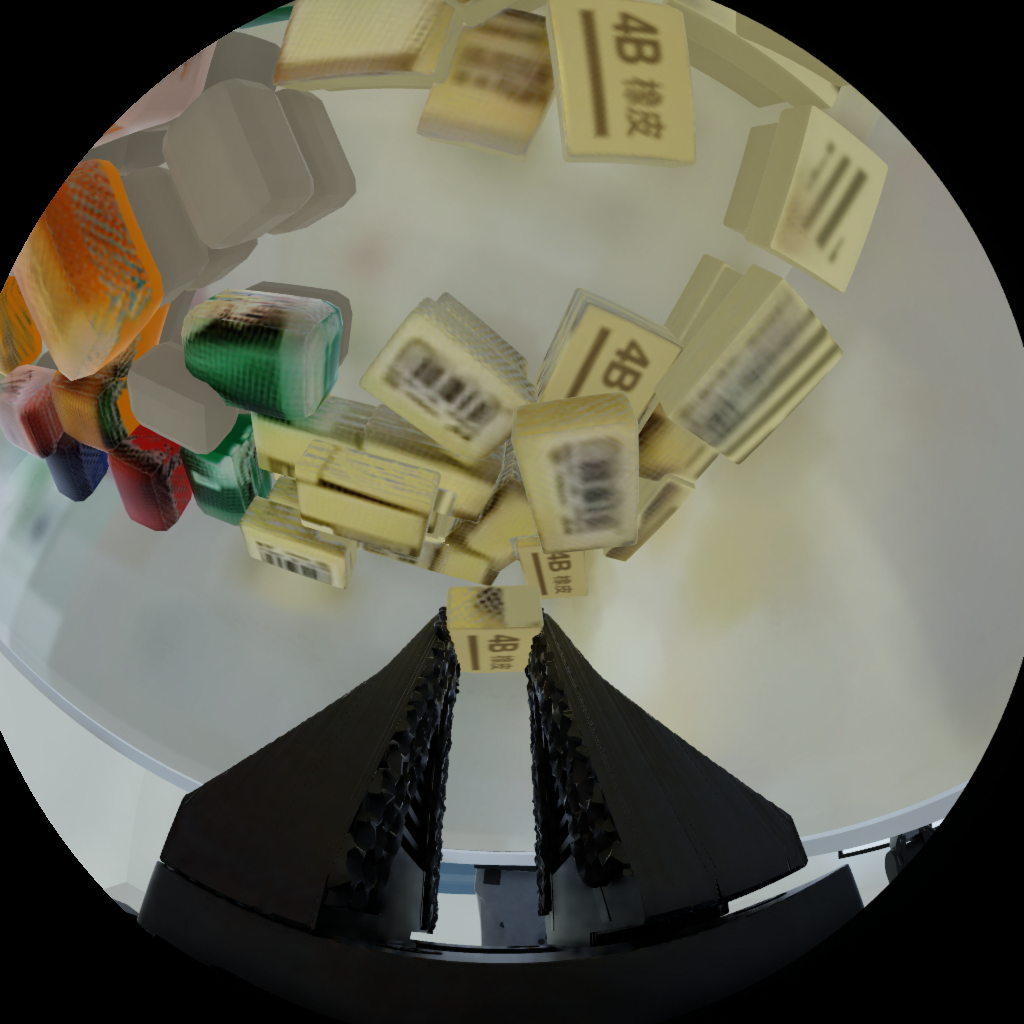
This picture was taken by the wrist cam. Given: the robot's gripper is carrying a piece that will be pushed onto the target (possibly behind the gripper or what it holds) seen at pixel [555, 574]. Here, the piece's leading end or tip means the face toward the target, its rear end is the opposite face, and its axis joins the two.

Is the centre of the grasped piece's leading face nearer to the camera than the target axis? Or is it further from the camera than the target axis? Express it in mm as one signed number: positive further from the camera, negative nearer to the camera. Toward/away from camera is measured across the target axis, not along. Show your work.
Leading end at (492, 615), target at (555, 574)
Gap along the axis ≈ 13.9 mm
Pushed straight on, it lands at (496, 571)
Its miss has a component of 0.6 px nearer to the camera
Scale that way ≈ 2.01 px/mm
Offset = 0.6 / 2.01 = 0.3 mm
So: -0.3
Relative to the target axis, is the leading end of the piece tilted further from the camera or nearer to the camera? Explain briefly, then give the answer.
If it were straight, the piece would be seen about 62° from end-on
It's seen about 64° from end-on
Its rear end leans 64 - 62 = 2° further from the camera, so its leading end points nearer to the camera
So: nearer
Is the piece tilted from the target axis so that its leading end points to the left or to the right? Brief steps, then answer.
Leading end at (492, 615)
10 mm back along its center line: (494, 650)
If it were straight, that would be at (489, 649)
The difference has a component of 4.4 px to the right
At about 4.01 px/mm, that's 4.4 / 4.01 = 1.1 mm
Its rear end leans asin(1.1 / 10) = 6° that way, so its leading end points to the left
So: left
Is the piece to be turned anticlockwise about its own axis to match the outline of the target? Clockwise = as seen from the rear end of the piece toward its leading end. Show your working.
Across its leading end, its midline runs from (452, 615) to (533, 613)
Matched to the target, that would run from (454, 619) to (532, 609)
So it's rolled about 14° clockwise
So: yes
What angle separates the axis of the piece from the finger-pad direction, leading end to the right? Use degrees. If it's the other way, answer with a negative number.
-4
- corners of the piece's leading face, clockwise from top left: (446, 584), (539, 582), (527, 637), (457, 639)
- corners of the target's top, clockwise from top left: (513, 546), (585, 540), (589, 597), (530, 601)
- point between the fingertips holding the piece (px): (494, 628)
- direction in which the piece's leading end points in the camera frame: [-0.06, -0.75, 0.66]
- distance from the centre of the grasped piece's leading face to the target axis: 16.5 mm
